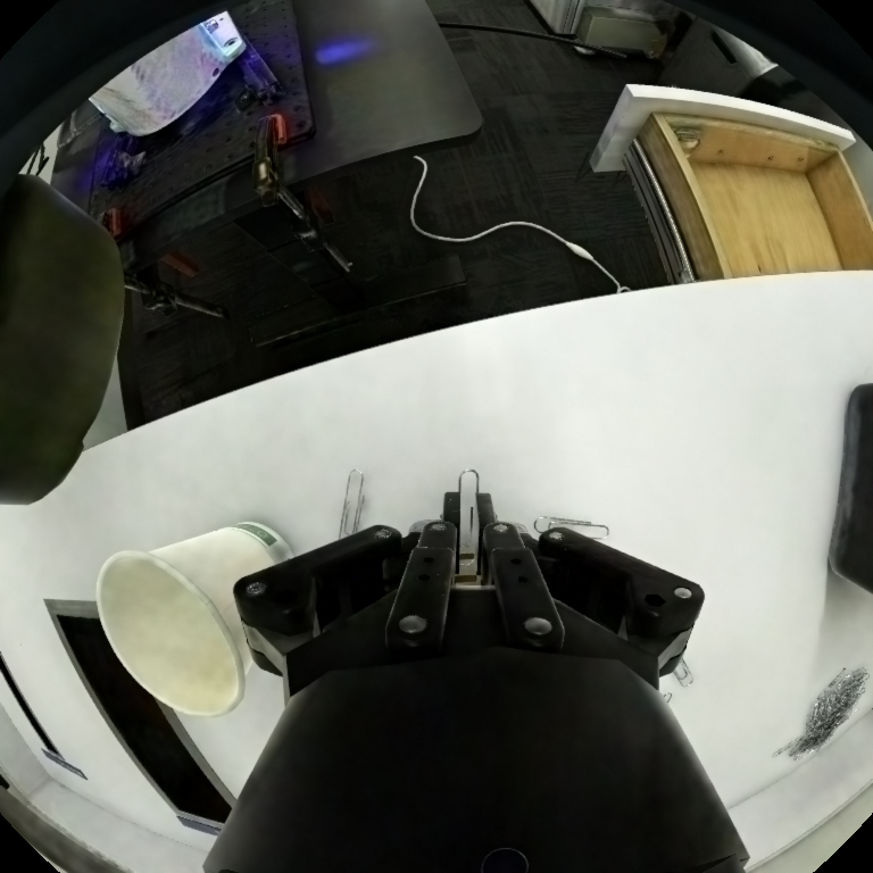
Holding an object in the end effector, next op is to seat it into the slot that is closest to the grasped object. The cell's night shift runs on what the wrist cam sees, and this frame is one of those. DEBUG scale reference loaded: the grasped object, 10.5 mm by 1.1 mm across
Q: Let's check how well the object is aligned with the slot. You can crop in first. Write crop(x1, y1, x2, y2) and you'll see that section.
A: crop(400, 490, 520, 610)
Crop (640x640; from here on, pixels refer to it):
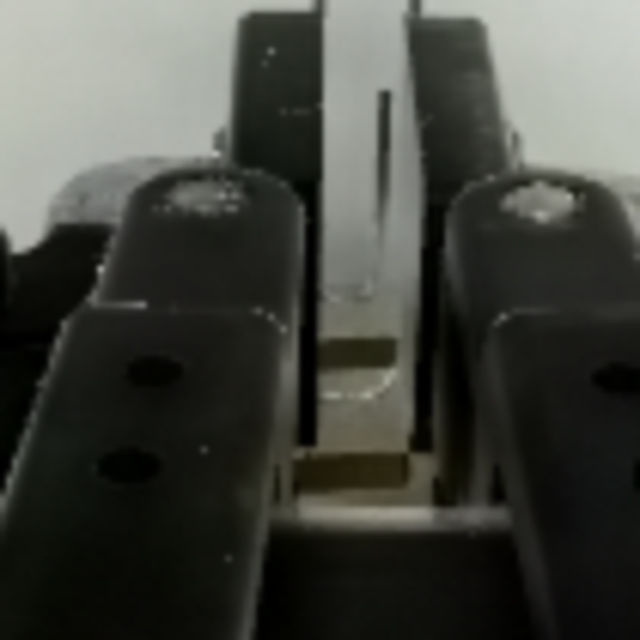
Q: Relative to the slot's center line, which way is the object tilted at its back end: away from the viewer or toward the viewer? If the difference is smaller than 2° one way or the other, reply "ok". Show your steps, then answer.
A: Leading end at (350, 407)
30 mm back along its center line: (358, 103)
If it were straight, that would be at (333, 121)
The difference has a component of 18.9 px away from the viewer
At about 5.73 px/mm, that's 18.9 / 5.73 = 3.3 mm
Its back end leans asin(3.3 / 30) = 6° that way, so its leading end points toward the viewer
Answer: away
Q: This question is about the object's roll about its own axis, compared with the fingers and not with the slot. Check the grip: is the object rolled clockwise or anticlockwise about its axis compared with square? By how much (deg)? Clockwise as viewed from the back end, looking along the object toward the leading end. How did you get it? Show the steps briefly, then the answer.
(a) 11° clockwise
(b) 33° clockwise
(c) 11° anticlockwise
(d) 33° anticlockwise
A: Across its leading end, its midline runs from (314, 410) to (386, 404)
Square in the fingers, that would run from (313, 406) to (387, 407)
So it's rolled about 11° anticlockwise
Answer: c
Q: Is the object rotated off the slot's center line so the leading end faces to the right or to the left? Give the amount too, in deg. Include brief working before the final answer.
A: Leading end at (350, 407)
30 mm back along its center line: (358, 103)
If it were straight, that would be at (333, 121)
The difference has a component of 26.5 px to the right
At about 11.98 px/mm, that's 26.5 / 11.98 = 2.2 mm
Its back end leans asin(2.2 / 30) = 4° that way, so its leading end points to the left
Answer: left, 4°
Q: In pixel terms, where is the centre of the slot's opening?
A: (328, 473)
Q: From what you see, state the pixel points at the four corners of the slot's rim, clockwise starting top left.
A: (245, 458), (410, 449), (413, 488), (244, 496)
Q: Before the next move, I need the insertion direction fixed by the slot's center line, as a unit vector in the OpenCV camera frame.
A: [0.08, 0.95, 0.31]
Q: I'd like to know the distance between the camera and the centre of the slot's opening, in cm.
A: 19.8 cm
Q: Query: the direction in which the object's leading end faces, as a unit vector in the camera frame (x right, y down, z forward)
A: [0.00, 0.98, 0.21]
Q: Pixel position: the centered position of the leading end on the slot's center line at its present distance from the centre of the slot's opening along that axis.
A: (324, 412)
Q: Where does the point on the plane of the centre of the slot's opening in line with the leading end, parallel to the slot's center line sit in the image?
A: (353, 468)
